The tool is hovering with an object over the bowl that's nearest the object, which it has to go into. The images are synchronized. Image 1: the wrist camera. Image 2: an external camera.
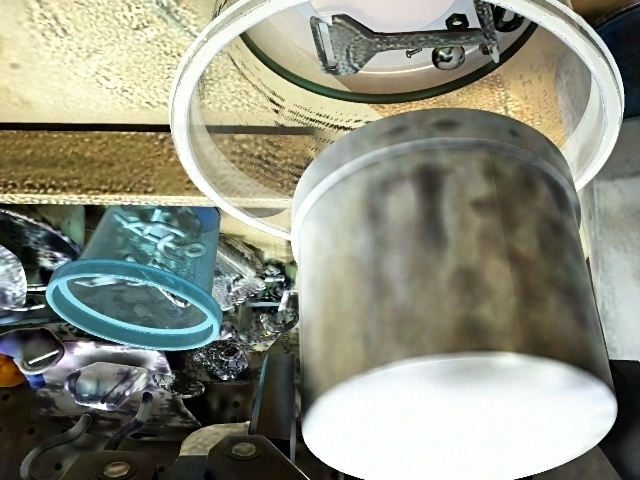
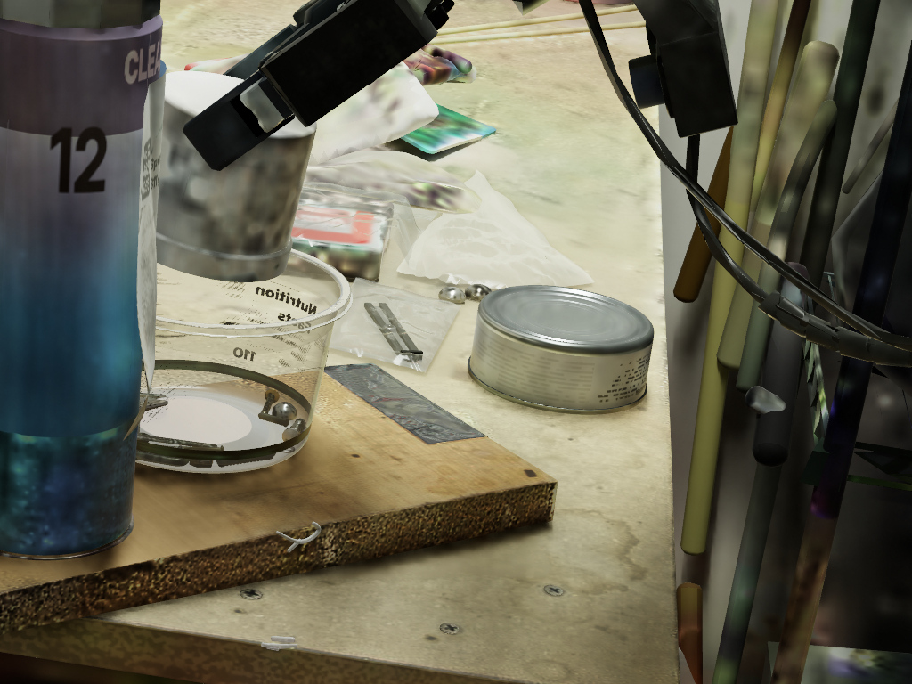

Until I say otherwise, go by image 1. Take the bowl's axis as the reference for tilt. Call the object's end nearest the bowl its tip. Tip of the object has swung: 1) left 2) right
1
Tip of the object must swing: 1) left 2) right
2
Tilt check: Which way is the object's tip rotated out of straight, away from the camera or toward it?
The tip is rotated 9° away from the camera.
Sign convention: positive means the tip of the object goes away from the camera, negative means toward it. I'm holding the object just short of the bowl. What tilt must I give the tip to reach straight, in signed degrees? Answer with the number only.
-9
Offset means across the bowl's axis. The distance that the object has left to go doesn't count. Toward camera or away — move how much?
4 mm toward the camera.
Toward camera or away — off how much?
4 mm away from the camera.
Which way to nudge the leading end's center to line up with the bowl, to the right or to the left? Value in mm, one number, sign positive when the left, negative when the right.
+10
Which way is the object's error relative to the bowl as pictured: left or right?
Right
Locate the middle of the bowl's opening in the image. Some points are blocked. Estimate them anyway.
[387, 149]
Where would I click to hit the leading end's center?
[430, 213]
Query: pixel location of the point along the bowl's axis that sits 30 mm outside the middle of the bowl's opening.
[389, 250]
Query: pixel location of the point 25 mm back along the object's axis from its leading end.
[440, 294]
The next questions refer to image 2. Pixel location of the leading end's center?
[199, 242]
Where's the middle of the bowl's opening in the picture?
[206, 276]
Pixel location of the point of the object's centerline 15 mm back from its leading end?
[208, 207]
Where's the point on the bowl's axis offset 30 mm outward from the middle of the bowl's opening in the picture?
[213, 205]
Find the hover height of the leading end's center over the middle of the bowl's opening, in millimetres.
17 mm
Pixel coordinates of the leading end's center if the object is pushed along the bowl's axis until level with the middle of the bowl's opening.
[195, 284]
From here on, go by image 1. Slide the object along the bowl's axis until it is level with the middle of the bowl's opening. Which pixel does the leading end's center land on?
[427, 156]
